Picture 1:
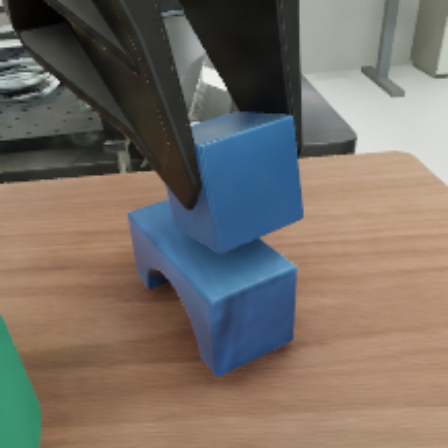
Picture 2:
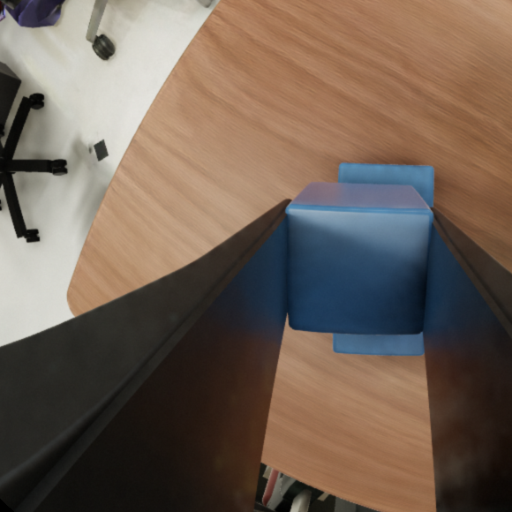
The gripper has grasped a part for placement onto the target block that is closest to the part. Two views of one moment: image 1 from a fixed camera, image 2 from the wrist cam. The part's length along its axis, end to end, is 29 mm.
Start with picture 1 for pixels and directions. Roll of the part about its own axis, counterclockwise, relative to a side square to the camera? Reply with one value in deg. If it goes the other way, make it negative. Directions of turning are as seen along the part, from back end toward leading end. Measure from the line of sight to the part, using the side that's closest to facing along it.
29
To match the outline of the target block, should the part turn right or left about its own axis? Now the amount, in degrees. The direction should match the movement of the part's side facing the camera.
0 deg
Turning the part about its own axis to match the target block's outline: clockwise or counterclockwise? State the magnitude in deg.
0 deg
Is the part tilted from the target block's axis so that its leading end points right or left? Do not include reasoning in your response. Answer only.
right
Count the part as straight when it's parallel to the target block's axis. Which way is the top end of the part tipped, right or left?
It's tipped left.
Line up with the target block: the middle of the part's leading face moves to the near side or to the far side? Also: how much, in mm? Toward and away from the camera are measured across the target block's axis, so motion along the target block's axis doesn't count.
5.1 mm to the far side
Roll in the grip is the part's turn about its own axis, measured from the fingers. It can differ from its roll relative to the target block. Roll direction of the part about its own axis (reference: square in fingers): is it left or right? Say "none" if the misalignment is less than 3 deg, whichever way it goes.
none
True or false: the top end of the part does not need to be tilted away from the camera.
True
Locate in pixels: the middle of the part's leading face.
(236, 223)
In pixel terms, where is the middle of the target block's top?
(201, 234)
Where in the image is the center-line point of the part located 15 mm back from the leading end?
(228, 176)
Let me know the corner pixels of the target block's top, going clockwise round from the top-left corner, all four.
(125, 211), (194, 188), (300, 265), (210, 303)
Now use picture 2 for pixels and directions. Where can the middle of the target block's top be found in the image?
(382, 265)
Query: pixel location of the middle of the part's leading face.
(359, 233)
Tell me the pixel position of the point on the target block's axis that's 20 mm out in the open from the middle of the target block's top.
(384, 281)
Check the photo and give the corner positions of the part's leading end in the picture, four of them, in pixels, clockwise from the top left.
(307, 180), (414, 184), (408, 281), (307, 277)
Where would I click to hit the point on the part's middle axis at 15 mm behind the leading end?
(358, 252)
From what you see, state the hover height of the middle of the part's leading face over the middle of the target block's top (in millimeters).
6.4
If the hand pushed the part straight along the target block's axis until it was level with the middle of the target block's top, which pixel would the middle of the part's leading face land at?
(360, 231)
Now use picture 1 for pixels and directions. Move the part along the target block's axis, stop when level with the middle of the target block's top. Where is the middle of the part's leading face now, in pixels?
(237, 241)
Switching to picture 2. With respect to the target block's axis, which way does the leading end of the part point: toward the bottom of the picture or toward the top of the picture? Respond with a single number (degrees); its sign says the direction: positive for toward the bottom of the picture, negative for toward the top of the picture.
-11
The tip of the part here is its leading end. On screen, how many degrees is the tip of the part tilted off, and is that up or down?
11°, up
